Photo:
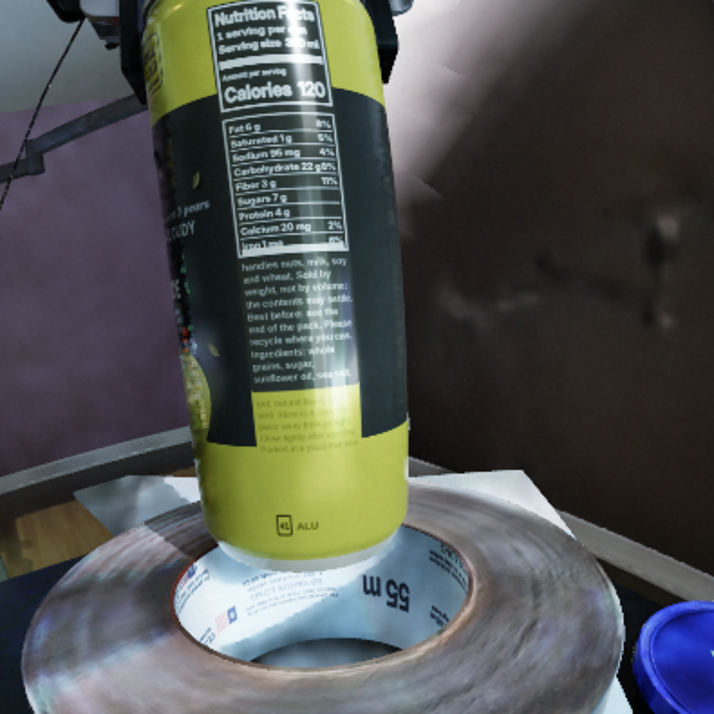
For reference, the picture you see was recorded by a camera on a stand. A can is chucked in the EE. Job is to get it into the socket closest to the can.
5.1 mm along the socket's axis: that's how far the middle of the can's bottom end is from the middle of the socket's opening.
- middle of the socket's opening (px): (319, 575)
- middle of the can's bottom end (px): (306, 531)
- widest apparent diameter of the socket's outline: 294 px
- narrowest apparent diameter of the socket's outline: 148 px
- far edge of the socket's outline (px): (313, 518)
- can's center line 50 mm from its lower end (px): (293, 350)
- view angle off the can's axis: 65 degrees
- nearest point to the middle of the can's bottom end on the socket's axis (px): (318, 558)
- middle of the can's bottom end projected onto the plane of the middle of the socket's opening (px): (308, 548)
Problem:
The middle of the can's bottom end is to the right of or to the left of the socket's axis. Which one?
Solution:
left
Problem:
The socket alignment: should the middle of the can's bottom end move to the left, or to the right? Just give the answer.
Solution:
right
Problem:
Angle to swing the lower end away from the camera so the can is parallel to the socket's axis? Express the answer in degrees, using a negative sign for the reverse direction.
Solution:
0
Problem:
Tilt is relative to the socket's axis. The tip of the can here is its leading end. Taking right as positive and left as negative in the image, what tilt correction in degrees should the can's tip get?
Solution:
2°
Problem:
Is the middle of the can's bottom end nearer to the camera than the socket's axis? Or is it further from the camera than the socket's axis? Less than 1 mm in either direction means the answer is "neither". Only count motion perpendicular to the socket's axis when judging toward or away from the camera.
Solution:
further
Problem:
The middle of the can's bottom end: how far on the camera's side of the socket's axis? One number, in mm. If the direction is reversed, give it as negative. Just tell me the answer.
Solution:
-17
